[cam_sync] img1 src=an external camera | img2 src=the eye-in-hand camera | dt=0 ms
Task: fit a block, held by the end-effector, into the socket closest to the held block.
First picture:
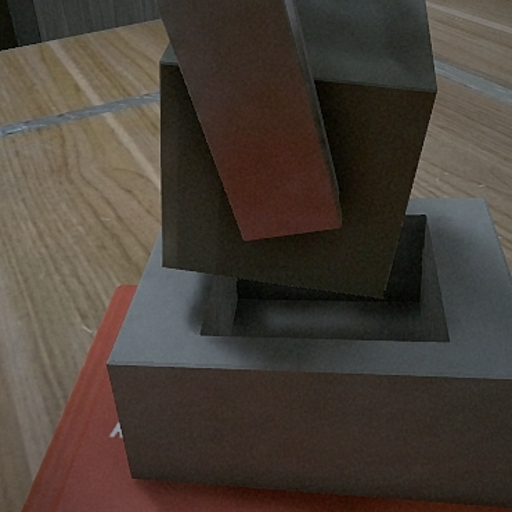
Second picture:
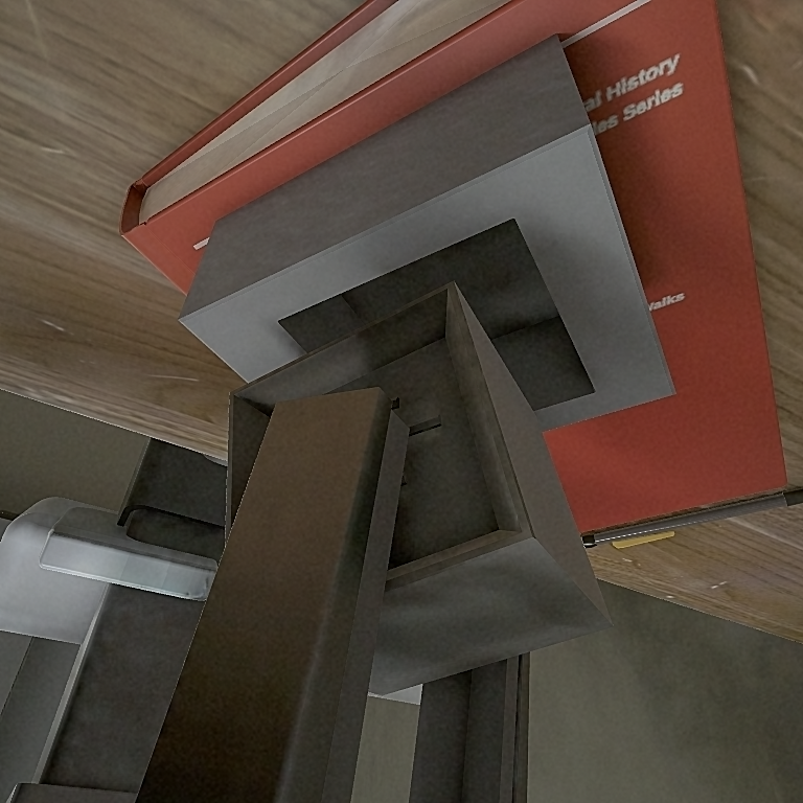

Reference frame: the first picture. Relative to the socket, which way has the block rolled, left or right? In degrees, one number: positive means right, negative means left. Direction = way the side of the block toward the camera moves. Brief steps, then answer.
Across its leading end, its midline runs from (183, 205) to (382, 230)
Matched to the socket, that would run from (183, 206) to (382, 229)
So it's rolled about 1° left
Answer: -1
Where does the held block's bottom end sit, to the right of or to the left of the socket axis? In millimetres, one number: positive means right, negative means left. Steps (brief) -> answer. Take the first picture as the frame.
Leading end at (281, 217), socket at (323, 269)
Gap along the axis ≈ 13.9 mm
Pushed straight in, it lands at (283, 260)
Its miss has a component of 40.1 px left
Scale that way ≈ 3.66 px/mm
Offset = 40.1 / 3.66 = 11.0 mm
Answer: -11.0
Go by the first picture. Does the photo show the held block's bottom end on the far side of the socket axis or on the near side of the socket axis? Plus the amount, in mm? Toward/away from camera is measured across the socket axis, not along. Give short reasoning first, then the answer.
The first picture: leading end at (281, 217), socket at (323, 269)
The second picture: leading end at (395, 405), socket at (445, 358)
Let g be the gap along the axis, d the offset away from the first picture's camera, and s the offset to the right in the first picture
s ≈ -10.9 mm
In the first picture it looks 14.1 mm out along the axis: 0.83 g + 0.56 d + 0.02 s = 14.1
In the second picture it looks 10.5 mm out along the axis: 0.72 g - 0.61 d - 0.33 s = 10.5
Solving: g = 13.9 mm, d = 5.0 mm
Answer: 5.0 mm to the far side
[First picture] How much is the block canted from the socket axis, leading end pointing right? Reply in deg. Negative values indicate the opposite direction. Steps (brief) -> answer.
Leading end at (281, 217)
50 mm back along its center line: (303, 39)
If it were straight, that would be at (273, 31)
The difference has a component of 30.1 px right
At about 4.41 px/mm, that's 30.1 / 4.41 = 6.8 mm
Its tail end leans asin(6.8 / 50) = 8° that way, so its leading end points left
Answer: -8
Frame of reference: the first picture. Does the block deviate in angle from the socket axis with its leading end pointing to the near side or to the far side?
far side
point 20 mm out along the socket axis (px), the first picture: (323, 205)
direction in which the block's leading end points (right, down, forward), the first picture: [-0.02, 0.76, 0.65]
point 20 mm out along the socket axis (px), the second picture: (447, 422)
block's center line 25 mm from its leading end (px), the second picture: (413, 497)
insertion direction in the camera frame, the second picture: [0.02, -0.77, 0.64]
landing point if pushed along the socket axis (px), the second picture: (397, 362)
